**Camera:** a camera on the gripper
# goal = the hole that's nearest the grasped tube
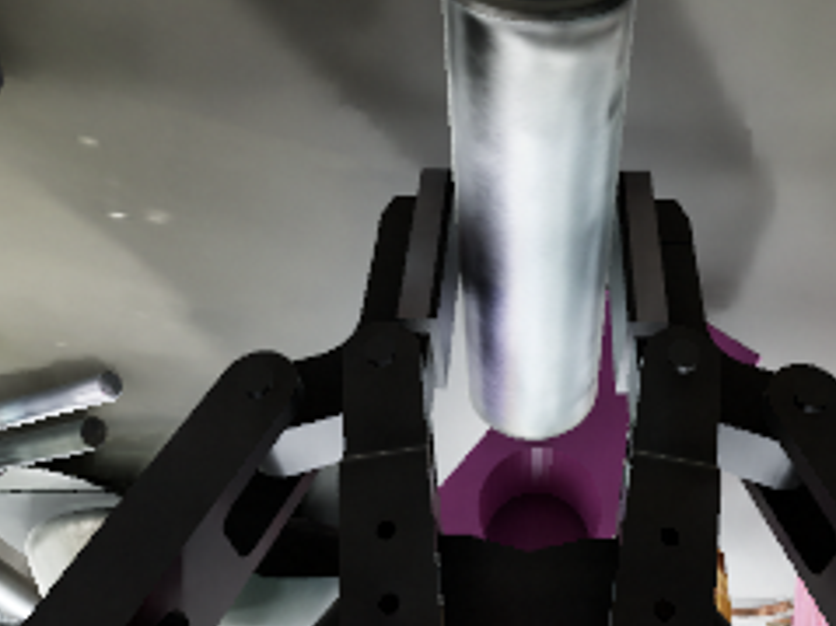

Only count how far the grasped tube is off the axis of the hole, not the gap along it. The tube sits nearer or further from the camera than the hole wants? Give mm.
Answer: Further, 14 mm.
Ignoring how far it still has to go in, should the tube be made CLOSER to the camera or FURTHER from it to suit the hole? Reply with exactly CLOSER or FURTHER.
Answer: CLOSER
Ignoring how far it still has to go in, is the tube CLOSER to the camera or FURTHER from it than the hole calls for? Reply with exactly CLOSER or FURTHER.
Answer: FURTHER
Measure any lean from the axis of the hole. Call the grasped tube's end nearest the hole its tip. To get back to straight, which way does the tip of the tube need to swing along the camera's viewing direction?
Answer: Away from the camera
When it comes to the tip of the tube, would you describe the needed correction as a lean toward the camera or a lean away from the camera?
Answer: Away
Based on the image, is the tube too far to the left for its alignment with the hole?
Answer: Yes
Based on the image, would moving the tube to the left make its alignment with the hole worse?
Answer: Yes
